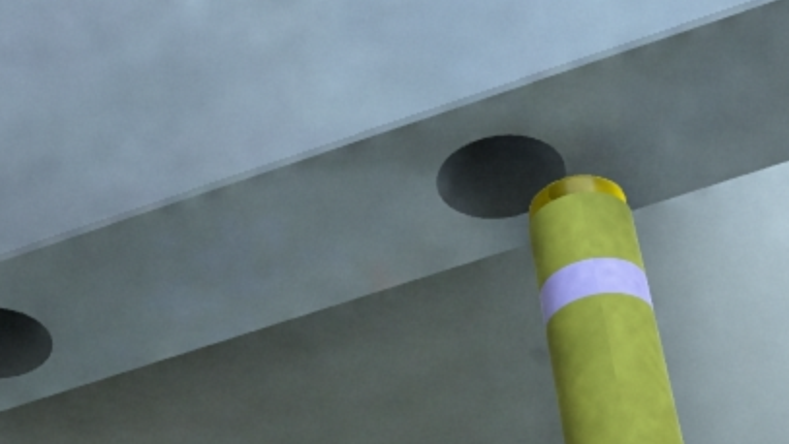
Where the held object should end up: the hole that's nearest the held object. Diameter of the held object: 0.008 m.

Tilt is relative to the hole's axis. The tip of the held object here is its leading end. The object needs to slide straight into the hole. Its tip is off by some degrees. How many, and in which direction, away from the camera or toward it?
2.0 degrees, toward the camera.
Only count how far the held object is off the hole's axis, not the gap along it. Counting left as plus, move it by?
5.5 mm
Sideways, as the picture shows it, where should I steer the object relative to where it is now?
Further left
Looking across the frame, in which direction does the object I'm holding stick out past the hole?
To the right.
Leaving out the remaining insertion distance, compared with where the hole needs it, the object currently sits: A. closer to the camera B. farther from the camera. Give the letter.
A
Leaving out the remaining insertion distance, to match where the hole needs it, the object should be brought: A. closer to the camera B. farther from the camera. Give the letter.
B
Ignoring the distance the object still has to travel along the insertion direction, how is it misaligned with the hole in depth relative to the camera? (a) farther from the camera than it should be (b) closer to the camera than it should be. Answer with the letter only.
b
